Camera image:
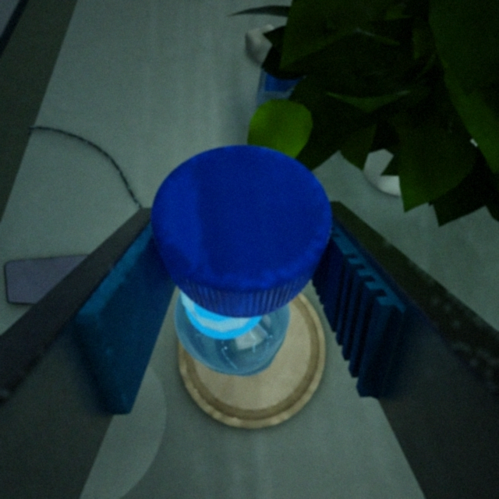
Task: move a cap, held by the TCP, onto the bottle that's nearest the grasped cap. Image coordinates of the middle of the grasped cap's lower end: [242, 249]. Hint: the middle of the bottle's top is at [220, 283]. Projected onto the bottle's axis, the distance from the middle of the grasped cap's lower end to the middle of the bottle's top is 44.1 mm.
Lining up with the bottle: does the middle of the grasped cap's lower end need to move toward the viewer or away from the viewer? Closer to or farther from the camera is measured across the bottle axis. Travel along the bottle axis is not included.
away
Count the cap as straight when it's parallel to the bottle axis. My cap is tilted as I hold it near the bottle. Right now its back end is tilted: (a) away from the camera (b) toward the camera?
a
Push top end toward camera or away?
toward
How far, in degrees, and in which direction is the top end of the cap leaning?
5° to the right
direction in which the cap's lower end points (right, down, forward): [-0.02, 0.50, 0.87]
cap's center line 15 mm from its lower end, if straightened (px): [237, 222]
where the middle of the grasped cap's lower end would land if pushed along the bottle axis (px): [249, 293]
